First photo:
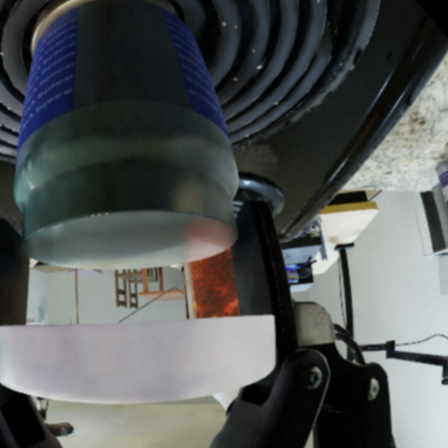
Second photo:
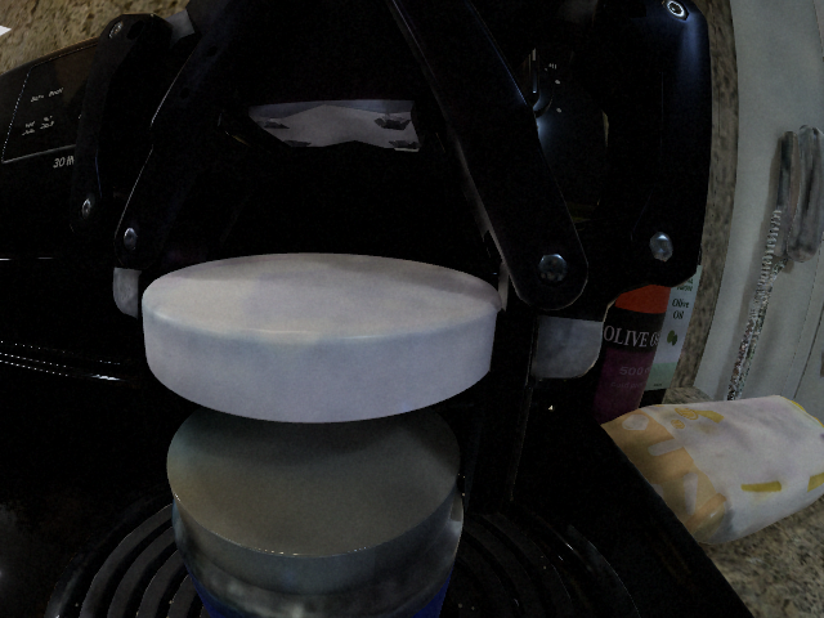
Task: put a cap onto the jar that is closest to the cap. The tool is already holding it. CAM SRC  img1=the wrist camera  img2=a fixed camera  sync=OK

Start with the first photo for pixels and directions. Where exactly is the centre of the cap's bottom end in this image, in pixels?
(131, 323)
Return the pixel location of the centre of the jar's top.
(129, 251)
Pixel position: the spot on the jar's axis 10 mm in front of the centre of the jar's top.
(131, 287)
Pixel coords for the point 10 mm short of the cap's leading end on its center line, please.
(131, 364)
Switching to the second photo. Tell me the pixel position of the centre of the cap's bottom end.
(321, 333)
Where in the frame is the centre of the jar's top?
(312, 438)
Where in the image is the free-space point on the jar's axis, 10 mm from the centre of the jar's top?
(309, 395)
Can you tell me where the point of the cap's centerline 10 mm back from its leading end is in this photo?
(321, 283)
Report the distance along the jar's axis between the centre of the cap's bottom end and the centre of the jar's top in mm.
19.6 mm
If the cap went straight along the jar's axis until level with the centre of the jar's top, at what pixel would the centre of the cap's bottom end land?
(323, 418)
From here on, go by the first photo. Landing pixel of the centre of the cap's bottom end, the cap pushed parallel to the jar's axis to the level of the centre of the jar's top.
(127, 244)
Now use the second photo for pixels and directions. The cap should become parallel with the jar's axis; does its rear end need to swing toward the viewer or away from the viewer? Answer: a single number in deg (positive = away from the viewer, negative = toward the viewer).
-2
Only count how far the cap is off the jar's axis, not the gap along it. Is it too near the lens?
No
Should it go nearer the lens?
Yes
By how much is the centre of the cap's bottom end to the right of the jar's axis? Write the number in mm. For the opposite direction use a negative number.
2.5
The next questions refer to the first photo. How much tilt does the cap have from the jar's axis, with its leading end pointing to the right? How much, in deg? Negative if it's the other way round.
1
